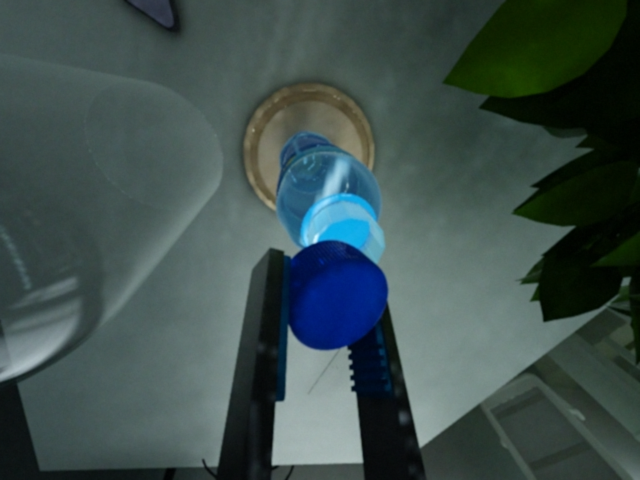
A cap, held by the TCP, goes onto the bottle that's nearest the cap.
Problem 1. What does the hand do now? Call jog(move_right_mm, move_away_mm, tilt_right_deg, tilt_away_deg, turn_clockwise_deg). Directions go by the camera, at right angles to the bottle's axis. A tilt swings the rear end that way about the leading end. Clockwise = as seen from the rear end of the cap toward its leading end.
jog(15.3, -4.6, -15, 2, 0)

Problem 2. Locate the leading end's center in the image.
[323, 281]

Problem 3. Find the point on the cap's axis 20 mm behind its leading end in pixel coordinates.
[344, 309]

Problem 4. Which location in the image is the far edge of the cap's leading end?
[335, 311]

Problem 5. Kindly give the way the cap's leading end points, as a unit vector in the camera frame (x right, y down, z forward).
[-0.37, -0.37, 0.85]

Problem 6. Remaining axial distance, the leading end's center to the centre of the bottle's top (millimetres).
10 mm

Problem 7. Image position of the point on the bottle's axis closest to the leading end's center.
[353, 262]

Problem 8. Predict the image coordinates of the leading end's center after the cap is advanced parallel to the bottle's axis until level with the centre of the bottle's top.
[320, 267]

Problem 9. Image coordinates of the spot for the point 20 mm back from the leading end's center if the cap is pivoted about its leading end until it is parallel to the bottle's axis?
[331, 316]
